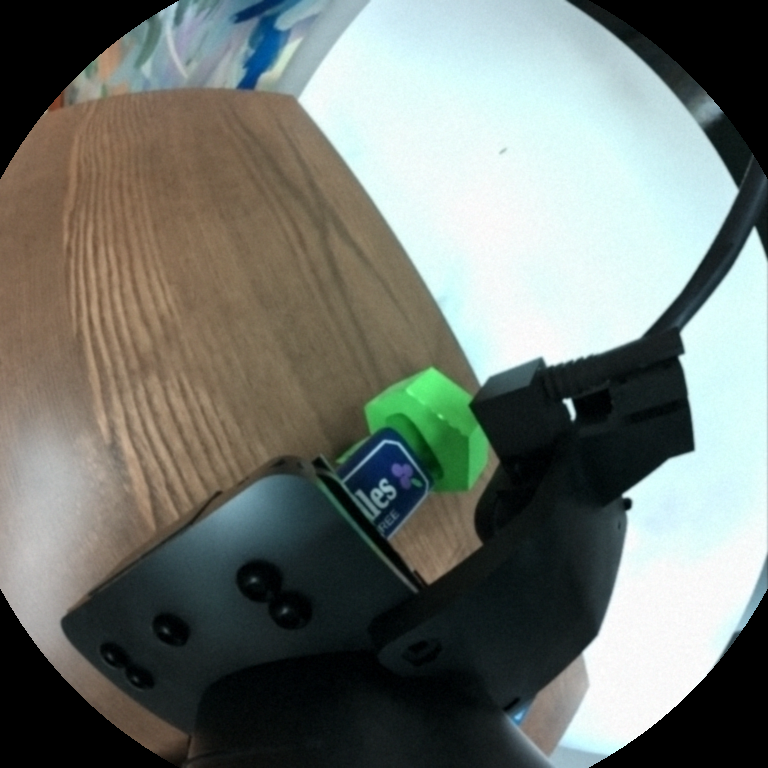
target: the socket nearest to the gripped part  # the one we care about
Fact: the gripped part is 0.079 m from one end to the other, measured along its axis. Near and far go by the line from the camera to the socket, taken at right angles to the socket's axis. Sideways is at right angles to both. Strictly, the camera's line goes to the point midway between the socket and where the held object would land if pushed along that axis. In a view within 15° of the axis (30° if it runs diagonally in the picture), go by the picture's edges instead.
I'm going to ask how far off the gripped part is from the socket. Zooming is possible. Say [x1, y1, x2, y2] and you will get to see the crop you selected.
[330, 360, 490, 520]
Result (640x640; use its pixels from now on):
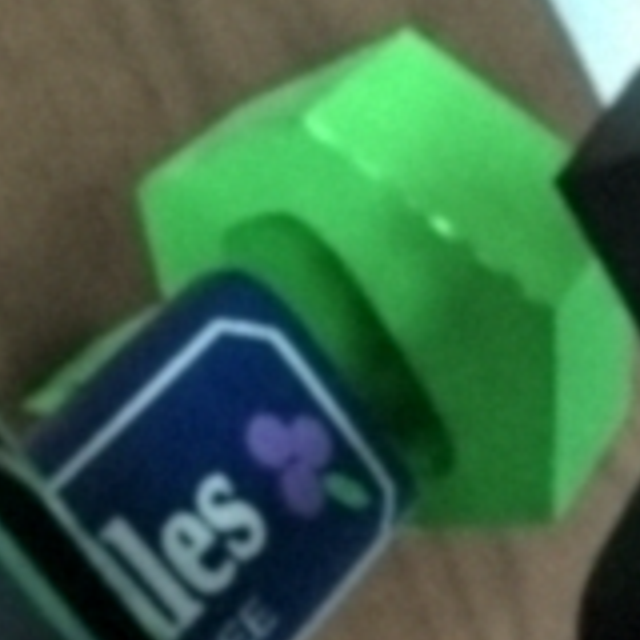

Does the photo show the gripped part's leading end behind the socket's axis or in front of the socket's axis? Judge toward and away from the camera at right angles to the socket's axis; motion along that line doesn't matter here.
Behind

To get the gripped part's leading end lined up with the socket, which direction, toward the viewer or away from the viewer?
Toward

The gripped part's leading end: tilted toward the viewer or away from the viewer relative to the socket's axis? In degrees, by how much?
Toward, 8°
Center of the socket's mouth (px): (337, 355)
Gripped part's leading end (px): (308, 390)
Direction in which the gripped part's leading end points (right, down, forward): [0.64, -0.55, 0.54]
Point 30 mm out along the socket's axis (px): (186, 511)
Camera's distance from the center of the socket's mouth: 15.1 cm
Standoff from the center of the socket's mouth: 3.4 mm
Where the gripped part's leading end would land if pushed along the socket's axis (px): (323, 374)
